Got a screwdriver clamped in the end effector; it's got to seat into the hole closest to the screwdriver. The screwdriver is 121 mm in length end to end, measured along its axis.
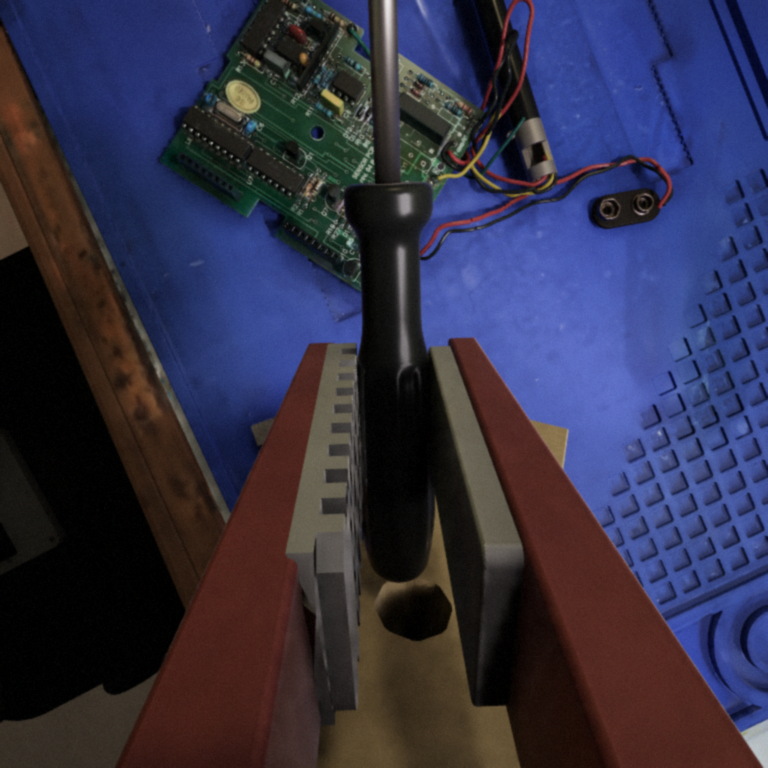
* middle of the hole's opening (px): (413, 606)
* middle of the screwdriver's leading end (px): (399, 567)
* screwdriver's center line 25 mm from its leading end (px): (395, 432)
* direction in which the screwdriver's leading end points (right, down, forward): [0.03, 0.92, 0.39]
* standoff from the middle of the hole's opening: 6.0 mm
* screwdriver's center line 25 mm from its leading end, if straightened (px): (414, 439)
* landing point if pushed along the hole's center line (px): (395, 593)
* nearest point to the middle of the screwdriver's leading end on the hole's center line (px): (417, 580)
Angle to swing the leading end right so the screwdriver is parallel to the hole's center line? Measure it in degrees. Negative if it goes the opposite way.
-6.7
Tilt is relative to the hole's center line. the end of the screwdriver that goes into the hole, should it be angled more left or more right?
left
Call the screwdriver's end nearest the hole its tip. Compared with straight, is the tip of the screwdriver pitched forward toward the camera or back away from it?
The tip is pitched forward toward the camera.
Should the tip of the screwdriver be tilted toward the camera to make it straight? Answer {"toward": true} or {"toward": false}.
{"toward": false}
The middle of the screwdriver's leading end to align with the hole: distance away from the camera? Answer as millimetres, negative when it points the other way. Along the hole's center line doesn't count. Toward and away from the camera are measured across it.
-2.1
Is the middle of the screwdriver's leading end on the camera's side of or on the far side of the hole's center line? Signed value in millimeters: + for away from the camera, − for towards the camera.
2.1
